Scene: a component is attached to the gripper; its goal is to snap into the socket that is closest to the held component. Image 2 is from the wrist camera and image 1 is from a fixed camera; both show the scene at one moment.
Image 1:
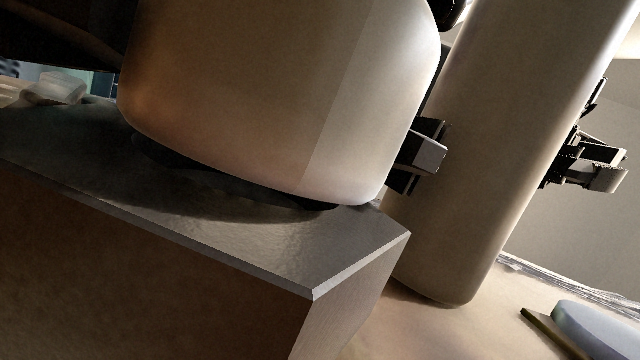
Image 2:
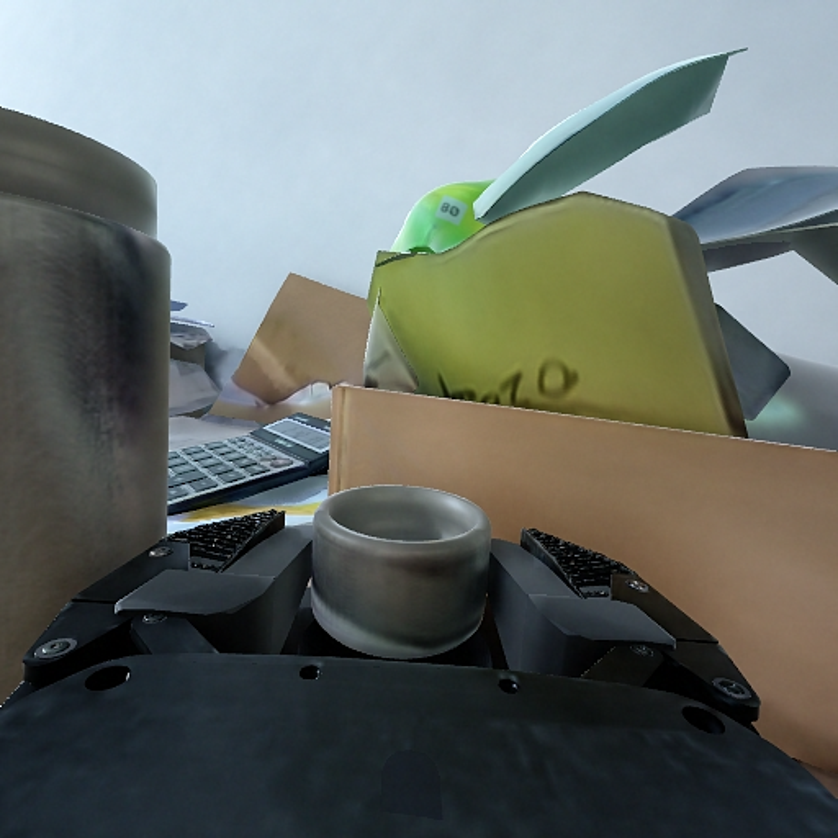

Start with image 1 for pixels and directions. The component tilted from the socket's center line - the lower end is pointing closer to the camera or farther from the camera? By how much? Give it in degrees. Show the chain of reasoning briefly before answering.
Lower end at [263, 159]
30 mm back along its center line: [303, 48]
If it were straight, that would be at [303, 47]
The difference has a component of 0.9 px farther from the camera
At about 1.3 px/mm, that's 0.9 / 1.3 = 0.7 mm
Its top leans asin(0.7 / 30) = 1° that way, so its lower end points closer to the camera
=> closer, 1°
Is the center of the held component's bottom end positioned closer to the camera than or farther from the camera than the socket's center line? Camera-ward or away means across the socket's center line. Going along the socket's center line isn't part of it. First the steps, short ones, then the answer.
Image 1: lower end at [263, 159], socket at [252, 165]
Image 2: lower end at [398, 604], socket at [395, 646]
Let g be the gap along the axis, d the offset away from image 1's camera, and s the offset to the right in image 1
s ≈ 2.5 mm
In image 1 it looks 2.6 mm out along the axis: 0.98 g + 0.21 d = 2.6
In image 2 it looks 13.2 mm out along the axis: 0.82 g - 0.56 d + 0.08 s = 13.2
Solving: g = 5.8 mm, d = -14.7 mm
=> closer
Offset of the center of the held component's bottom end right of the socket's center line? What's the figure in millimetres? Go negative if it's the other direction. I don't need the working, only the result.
+2.5
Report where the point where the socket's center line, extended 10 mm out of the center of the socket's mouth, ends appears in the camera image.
[261, 137]
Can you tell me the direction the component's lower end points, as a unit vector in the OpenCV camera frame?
[-0.37, 0.92, 0.15]
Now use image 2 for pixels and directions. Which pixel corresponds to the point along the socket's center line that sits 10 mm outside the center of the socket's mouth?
[397, 617]
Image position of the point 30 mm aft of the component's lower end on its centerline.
[403, 526]
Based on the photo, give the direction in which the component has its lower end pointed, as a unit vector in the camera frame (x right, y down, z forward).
[-0.07, 0.99, 0.13]
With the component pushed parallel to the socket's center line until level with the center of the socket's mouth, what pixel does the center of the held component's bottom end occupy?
[396, 619]
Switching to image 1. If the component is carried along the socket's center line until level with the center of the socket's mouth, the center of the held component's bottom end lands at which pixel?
[256, 179]
